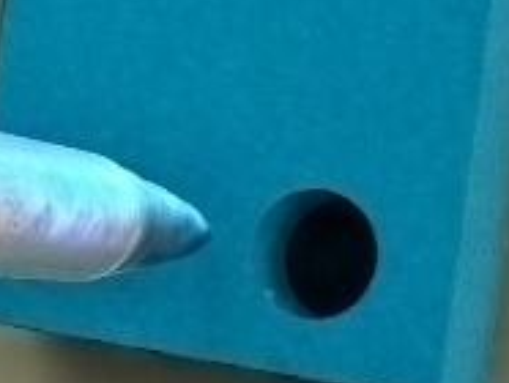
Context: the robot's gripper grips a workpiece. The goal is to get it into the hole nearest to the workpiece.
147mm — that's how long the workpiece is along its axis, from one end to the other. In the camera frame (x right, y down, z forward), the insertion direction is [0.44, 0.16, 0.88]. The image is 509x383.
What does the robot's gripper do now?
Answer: Move the workpiece 8.6 mm closer to the camera. Then push it straight in.
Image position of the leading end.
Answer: (207, 234)
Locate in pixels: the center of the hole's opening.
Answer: (313, 253)
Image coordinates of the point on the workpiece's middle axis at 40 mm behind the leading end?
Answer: (34, 204)
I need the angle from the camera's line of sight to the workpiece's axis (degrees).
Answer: 17 degrees
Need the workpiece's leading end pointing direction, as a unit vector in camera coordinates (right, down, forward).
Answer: [0.43, 0.14, 0.89]
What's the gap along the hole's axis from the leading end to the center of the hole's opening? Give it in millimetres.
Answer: Can't tell exactly from nearly end-on: about 0 to 15 mm. A side view would settle it.
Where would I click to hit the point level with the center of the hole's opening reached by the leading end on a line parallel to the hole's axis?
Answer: (212, 235)
